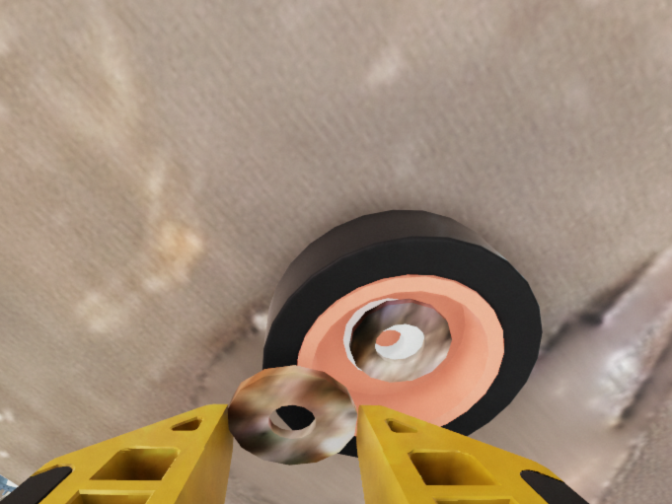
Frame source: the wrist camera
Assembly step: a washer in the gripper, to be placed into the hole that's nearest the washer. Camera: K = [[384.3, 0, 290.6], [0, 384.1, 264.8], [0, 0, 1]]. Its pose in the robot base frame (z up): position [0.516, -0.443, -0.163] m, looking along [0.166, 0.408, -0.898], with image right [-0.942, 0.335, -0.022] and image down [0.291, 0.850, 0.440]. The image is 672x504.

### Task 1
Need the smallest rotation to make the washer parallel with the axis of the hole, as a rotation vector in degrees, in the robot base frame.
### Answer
[0, 0, 0]
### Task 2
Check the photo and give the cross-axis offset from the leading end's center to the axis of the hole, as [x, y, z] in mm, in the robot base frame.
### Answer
[-26.9, 3.8, 0.0]
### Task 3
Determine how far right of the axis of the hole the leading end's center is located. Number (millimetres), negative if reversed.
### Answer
-27.1
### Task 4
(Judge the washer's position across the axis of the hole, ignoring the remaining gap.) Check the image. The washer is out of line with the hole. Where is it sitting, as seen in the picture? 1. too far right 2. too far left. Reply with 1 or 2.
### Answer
2
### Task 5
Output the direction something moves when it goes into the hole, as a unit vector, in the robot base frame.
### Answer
[0.00, 0.00, -1.00]
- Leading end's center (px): (292, 414)
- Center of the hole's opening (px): (398, 367)
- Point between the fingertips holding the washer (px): (292, 421)
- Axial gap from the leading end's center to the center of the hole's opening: 10.6 mm
